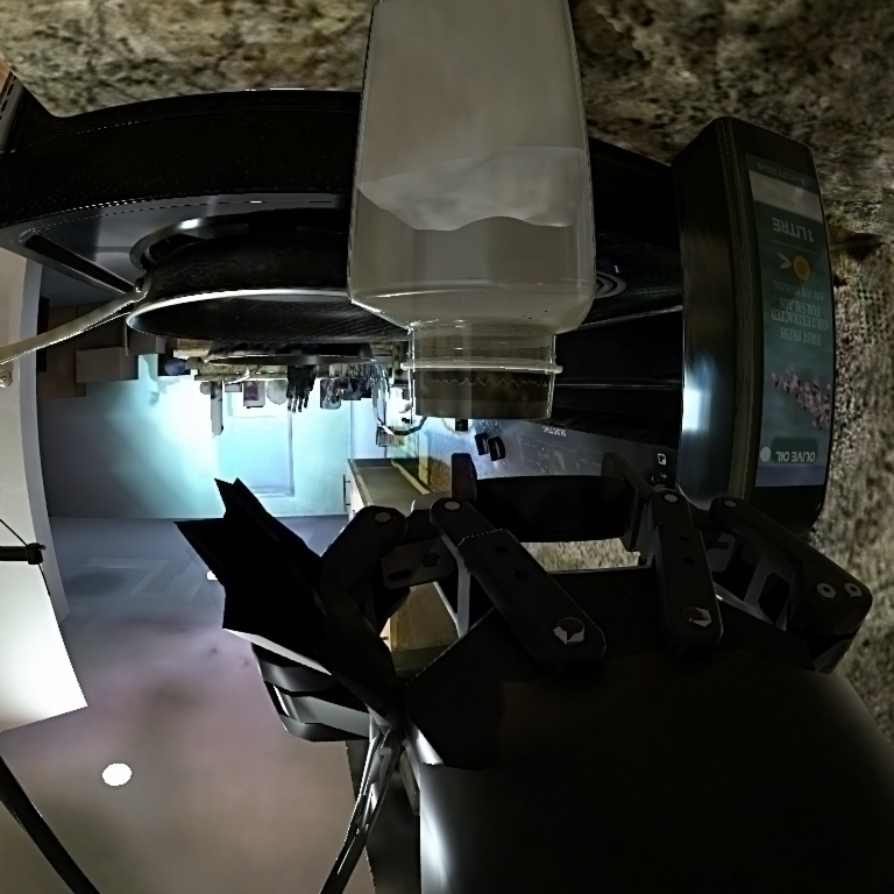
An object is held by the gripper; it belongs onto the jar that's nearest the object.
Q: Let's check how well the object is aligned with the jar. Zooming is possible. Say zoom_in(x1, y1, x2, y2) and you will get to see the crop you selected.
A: zoom_in(330, 240, 810, 720)
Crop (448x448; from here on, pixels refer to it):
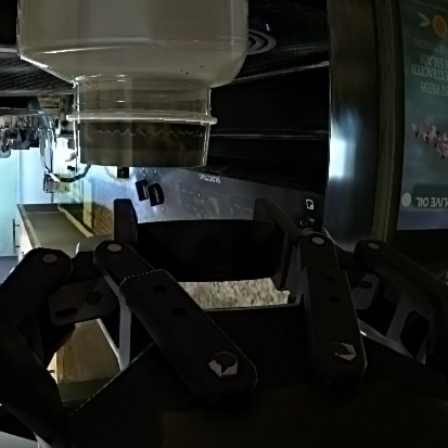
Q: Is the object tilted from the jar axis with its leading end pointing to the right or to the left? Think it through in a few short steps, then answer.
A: Leading end at (201, 225)
10 mm back along its center line: (201, 252)
If it were straight, that would be at (200, 251)
The difference has a component of 1.3 px to the right
At about 2.64 px/mm, that's 1.3 / 2.64 = 0.5 mm
Its back end leans asin(0.5 / 10) = 3° that way, so its leading end points to the left
So: Left
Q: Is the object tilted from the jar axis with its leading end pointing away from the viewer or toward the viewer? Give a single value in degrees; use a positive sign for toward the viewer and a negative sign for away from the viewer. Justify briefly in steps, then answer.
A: Leading end at (201, 225)
10 mm back along its center line: (201, 252)
If it were straight, that would be at (200, 251)
The difference has a component of 2.0 px toward the viewer
At about 0.74 px/mm, that's 2.0 / 0.74 = 2.7 mm
Its back end leans asin(2.7 / 10) = 16° that way, so its leading end points away from the viewer
So: -16
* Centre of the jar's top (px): (140, 162)
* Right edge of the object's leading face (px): (272, 224)
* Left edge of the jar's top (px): (76, 161)
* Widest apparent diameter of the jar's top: 131 px
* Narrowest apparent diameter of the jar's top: 8 px
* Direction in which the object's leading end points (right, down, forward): [0.01, -0.99, 0.15]
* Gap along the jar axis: 22.5 mm
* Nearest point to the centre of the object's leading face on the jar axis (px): (139, 222)
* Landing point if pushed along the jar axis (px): (204, 165)
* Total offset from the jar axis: 23.6 mm
